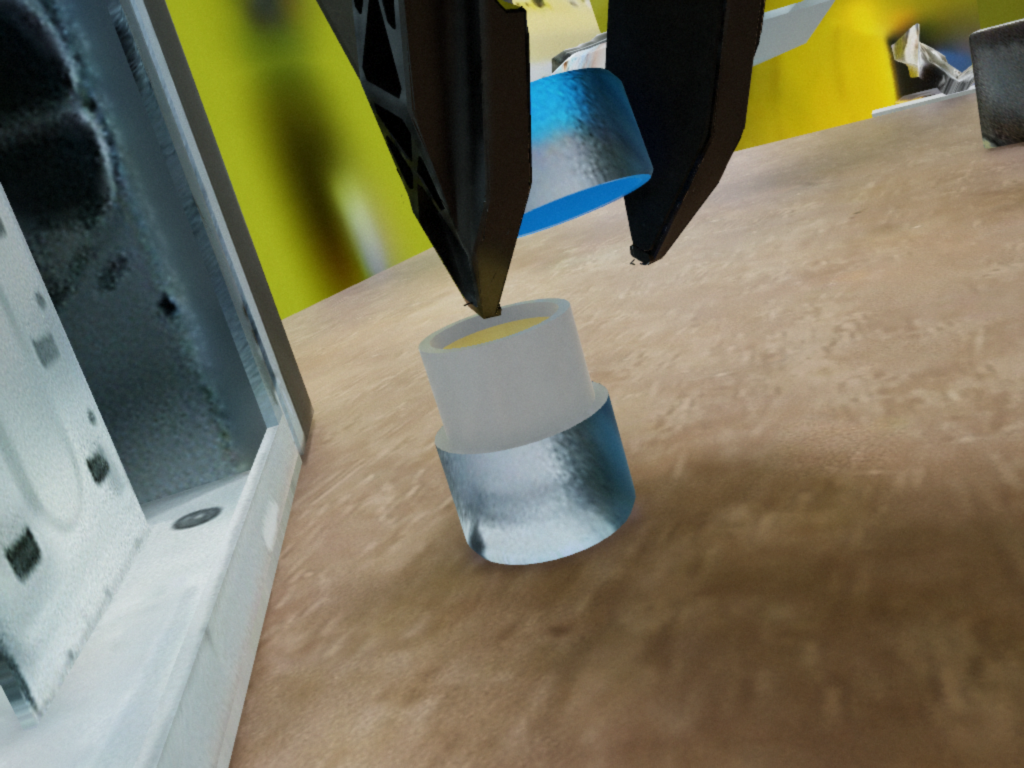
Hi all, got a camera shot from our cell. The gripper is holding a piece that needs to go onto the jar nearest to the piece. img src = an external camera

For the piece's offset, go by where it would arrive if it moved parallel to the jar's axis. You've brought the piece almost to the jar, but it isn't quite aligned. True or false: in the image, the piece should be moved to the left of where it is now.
True

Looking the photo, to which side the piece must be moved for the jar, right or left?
Left

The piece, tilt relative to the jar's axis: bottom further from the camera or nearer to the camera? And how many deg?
Nearer, 15 deg

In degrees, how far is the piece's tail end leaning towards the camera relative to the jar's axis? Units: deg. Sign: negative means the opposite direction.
-15

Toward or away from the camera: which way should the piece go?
Toward the camera

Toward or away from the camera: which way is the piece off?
Away from the camera

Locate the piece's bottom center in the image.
[564, 210]

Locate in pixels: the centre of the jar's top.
[493, 324]

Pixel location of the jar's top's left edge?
[417, 346]

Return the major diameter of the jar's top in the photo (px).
157 px

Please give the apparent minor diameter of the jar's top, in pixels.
33 px

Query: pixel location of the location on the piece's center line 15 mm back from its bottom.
[534, 129]

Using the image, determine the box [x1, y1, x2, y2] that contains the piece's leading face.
[474, 172, 655, 245]

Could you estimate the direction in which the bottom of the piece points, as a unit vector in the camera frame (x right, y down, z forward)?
[0.34, 0.94, 0.02]

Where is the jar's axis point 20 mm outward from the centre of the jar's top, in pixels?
[460, 210]

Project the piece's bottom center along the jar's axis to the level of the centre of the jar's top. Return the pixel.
[585, 289]

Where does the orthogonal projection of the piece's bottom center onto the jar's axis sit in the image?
[469, 243]

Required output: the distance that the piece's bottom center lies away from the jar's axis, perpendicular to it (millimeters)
18.6 mm
